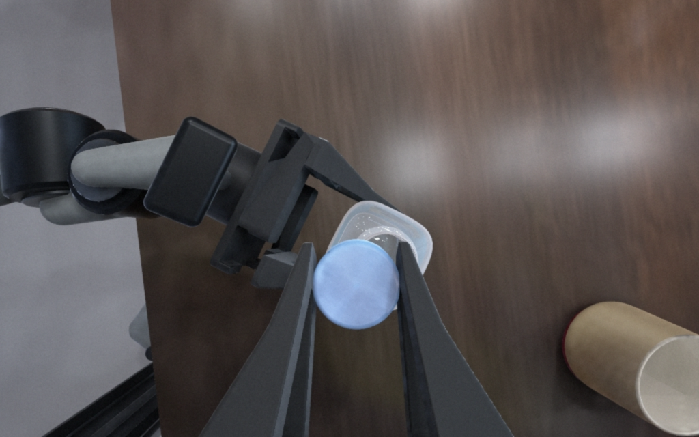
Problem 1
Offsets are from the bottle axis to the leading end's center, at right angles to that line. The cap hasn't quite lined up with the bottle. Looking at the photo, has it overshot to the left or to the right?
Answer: It has overshot to the left.

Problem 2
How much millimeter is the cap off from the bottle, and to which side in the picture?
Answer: 12.9 mm to the left

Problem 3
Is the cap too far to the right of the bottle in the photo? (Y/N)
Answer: N

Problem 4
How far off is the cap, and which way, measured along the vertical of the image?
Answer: 4.3 mm toward the bottom

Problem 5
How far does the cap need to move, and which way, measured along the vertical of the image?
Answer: 4.3 mm toward the top

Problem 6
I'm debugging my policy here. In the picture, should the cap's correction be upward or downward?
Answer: Upward
